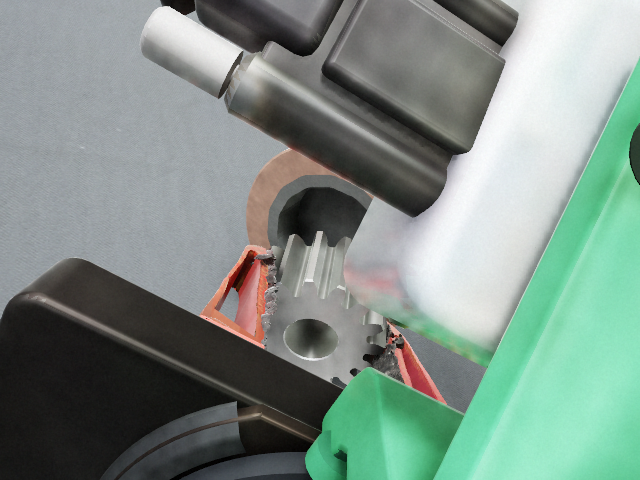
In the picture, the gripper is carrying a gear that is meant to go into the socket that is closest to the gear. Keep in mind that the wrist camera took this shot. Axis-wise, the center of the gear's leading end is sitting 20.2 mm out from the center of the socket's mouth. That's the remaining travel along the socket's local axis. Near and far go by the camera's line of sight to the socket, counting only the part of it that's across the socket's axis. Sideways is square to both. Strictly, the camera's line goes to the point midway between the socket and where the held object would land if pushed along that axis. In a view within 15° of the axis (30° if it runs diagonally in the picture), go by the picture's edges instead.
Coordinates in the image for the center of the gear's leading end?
[321, 286]
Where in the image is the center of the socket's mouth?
[329, 246]
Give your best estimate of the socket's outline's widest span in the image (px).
125 px
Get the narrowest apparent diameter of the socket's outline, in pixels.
97 px
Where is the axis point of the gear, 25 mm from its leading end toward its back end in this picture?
[311, 339]
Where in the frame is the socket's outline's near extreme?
[368, 210]
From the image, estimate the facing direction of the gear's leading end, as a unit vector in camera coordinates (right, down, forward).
[0.12, -0.53, 0.84]
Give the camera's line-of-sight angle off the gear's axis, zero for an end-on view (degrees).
38°
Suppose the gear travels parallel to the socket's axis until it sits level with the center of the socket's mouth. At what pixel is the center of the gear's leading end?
[349, 259]
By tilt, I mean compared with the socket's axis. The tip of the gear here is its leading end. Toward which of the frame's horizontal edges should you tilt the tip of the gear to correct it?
Toward the bottom edge
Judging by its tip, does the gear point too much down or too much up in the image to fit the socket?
up
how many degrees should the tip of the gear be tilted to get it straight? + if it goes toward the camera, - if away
+11°
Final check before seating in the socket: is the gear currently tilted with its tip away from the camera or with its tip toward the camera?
It is tilted with its tip 11° away from the camera.
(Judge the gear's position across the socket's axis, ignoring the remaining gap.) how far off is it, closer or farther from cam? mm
closer, 3 mm
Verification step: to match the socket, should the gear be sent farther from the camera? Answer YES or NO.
YES
